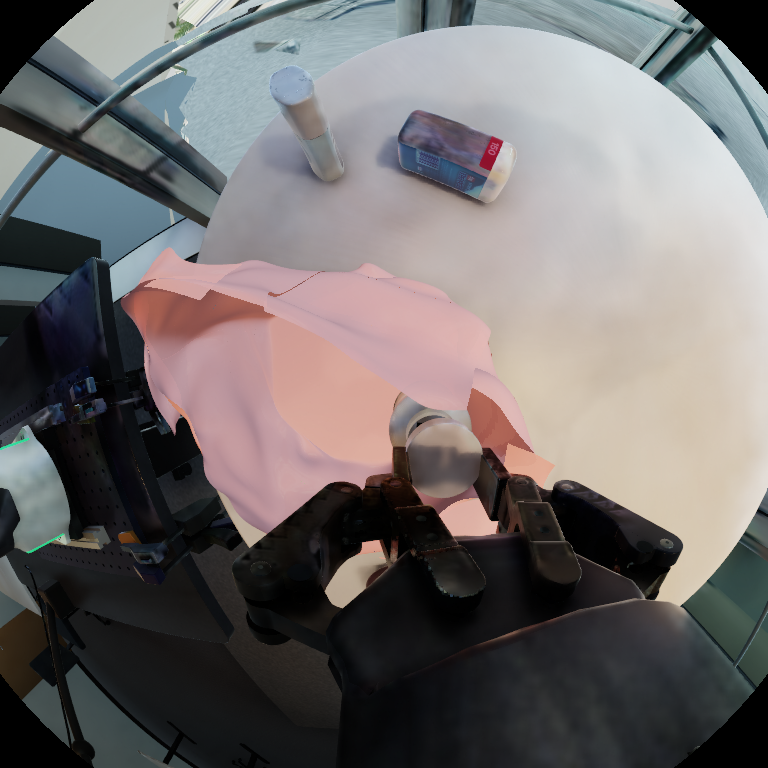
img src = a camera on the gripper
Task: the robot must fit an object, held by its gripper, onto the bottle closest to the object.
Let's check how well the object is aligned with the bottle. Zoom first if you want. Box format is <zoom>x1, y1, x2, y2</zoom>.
<zoom>360, 370, 500, 510</zoom>
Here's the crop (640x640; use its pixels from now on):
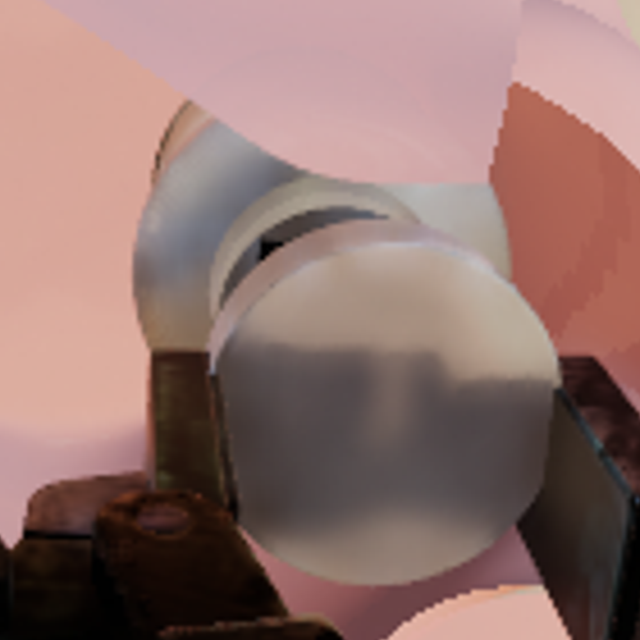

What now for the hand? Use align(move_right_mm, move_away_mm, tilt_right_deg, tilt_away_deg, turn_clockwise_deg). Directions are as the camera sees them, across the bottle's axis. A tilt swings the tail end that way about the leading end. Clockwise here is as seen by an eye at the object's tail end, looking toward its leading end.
align(-1.7, -1.5, -1, 0, 0)

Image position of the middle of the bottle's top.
(336, 323)

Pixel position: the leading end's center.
(372, 386)

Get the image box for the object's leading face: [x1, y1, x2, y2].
[201, 219, 539, 542]

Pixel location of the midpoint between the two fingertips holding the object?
(366, 433)

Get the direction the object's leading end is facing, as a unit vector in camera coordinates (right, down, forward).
[0.05, -0.11, 0.99]

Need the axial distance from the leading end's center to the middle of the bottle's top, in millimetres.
23.4 mm

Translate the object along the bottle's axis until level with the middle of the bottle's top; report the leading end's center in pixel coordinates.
(352, 330)

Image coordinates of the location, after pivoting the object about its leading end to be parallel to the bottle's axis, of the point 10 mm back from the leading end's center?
(382, 415)
